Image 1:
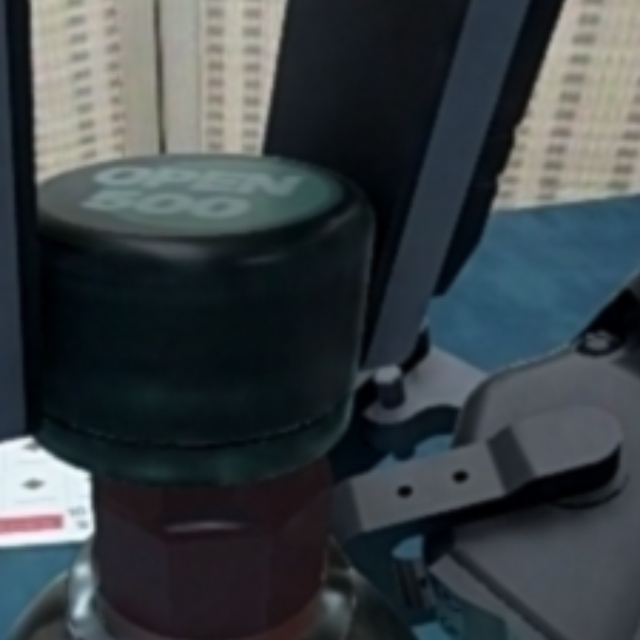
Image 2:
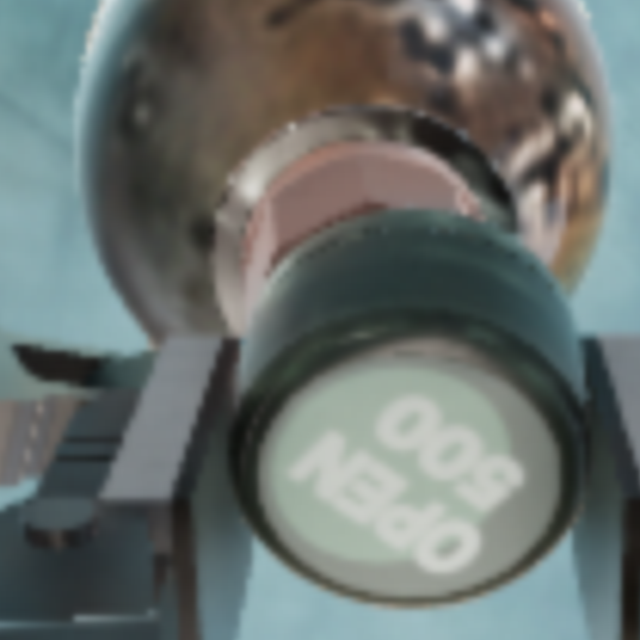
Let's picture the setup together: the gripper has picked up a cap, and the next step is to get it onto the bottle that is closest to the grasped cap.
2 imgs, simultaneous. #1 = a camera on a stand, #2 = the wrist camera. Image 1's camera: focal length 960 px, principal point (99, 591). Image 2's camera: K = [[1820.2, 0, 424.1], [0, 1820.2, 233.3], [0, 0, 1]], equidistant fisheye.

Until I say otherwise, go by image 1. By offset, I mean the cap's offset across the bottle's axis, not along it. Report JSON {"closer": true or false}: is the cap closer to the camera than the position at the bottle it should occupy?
{"closer": true}

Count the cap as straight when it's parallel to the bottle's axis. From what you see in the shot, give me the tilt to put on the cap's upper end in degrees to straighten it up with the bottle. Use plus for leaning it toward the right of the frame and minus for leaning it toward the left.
-2.2°

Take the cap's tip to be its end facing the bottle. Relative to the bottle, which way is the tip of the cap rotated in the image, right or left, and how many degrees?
Left, 2.2 degrees

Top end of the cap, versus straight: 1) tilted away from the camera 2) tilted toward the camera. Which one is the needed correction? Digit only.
2

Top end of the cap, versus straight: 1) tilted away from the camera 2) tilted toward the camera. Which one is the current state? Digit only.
1

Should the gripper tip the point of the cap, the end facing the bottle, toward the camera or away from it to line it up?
Away from it

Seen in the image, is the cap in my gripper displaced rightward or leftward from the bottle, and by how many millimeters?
Leftward, 2 mm

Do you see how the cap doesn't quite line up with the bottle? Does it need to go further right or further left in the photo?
It needs to go further right.

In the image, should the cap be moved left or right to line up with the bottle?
Right
